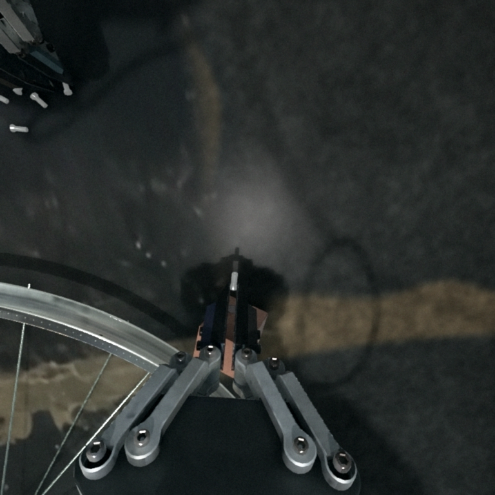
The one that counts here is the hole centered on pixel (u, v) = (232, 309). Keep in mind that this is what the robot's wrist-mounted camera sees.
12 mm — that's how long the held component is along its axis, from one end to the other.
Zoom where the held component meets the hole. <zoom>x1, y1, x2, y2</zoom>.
<zoom>160, 250, 260, 350</zoom>
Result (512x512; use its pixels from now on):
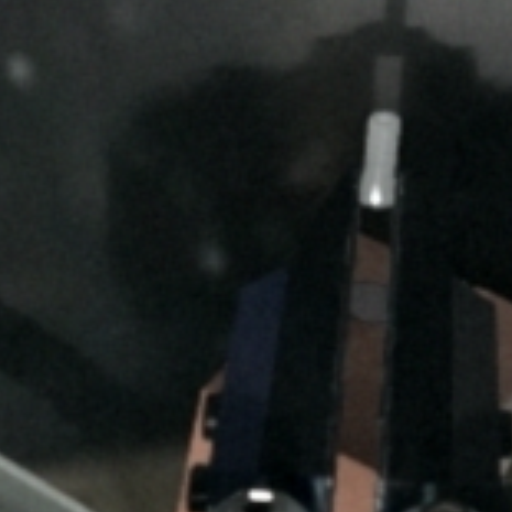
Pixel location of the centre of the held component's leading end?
x=376, y=200
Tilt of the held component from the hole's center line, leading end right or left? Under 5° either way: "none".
right
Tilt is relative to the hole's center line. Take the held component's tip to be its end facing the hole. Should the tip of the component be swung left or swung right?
It should be swung left.
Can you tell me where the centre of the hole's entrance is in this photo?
x=371, y=302
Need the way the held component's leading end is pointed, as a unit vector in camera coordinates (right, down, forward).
[-0.11, 0.91, 0.40]
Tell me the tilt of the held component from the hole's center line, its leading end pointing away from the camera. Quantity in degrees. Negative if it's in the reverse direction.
-2
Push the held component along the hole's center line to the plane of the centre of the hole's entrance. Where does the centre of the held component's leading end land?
x=343, y=329
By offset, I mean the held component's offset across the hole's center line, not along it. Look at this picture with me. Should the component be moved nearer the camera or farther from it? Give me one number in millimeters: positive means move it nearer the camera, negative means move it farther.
-7.3 mm
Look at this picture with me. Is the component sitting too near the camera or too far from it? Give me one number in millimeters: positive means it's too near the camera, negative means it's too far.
+7.3 mm
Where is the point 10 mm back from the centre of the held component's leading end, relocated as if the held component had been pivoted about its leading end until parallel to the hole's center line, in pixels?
x=392, y=137
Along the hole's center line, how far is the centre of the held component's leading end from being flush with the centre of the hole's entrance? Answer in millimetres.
22.0 mm
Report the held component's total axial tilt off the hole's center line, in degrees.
7°
